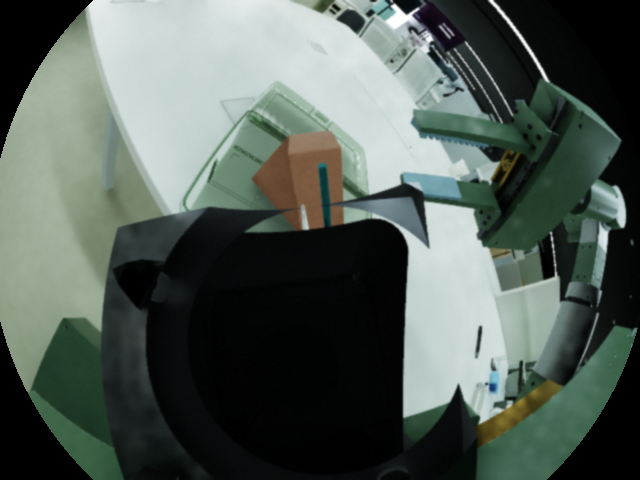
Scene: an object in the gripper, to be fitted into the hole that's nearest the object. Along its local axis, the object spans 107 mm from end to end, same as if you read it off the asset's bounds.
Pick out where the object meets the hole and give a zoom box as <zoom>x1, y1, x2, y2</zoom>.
<zoom>260, 140, 410, 290</zoom>
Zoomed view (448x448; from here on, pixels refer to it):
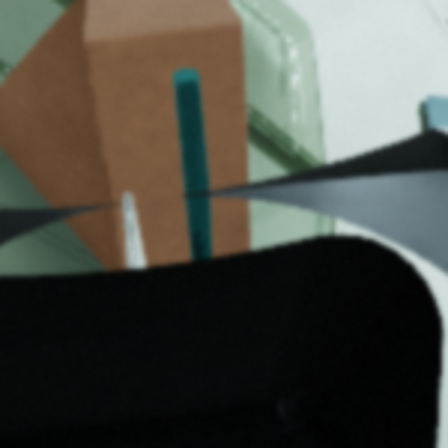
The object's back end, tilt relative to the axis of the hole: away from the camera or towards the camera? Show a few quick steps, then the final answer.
Leading end at x=139, y=257
10 mm back along its center line: x=144, y=300
If it were straight, that would be at x=142, y=287
The difference has a component of 15.5 px away from the camera
At about 3.77 px/mm, that's 15.5 / 3.77 = 4.1 mm
Its back end leans asin(4.1 / 10) = 24° that way, so its leading end points towards the camera
So: Away
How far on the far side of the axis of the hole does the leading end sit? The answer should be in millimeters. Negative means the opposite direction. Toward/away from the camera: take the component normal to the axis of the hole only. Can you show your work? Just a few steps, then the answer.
Leading end at x=139, y=257, hole at x=197, y=191
Gap along the axis ≈ 14.3 mm
Pushed straight in, it lands at x=135, y=219
Its miss has a component of 18.2 px away from the camera
Scale that way ≈ 3.69 px/mm
Offset = 18.2 / 3.69 = 4.9 mm
So: 4.9
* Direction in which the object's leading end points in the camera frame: [-0.13, -0.90, 0.41]
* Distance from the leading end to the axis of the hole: 15.5 mm
